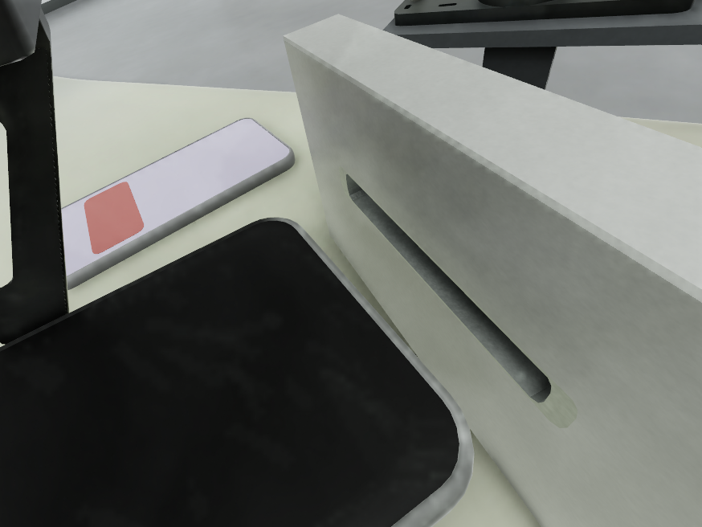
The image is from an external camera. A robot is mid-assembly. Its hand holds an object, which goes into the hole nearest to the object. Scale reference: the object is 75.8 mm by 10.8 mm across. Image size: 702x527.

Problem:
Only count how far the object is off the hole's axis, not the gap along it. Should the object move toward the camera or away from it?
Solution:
away
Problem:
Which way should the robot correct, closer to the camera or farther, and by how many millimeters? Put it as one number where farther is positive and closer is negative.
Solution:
+7 mm
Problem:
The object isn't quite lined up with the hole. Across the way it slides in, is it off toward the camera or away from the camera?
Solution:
toward
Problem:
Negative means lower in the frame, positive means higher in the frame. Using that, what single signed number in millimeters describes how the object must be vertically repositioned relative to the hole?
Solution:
+3 mm
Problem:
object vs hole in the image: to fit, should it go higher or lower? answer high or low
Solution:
high
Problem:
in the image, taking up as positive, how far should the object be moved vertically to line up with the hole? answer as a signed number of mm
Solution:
+3 mm
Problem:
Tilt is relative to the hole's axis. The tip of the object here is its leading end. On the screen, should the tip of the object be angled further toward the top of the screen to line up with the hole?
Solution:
No
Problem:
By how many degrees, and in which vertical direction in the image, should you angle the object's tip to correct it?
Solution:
4° down
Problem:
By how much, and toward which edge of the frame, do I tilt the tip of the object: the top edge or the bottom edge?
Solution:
4° toward the bottom edge
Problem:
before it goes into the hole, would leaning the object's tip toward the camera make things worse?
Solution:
no
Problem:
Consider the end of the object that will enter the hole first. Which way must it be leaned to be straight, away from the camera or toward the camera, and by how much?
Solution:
Toward the camera, 6°
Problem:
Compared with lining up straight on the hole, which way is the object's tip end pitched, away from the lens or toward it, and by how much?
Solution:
Away from the lens, 6°
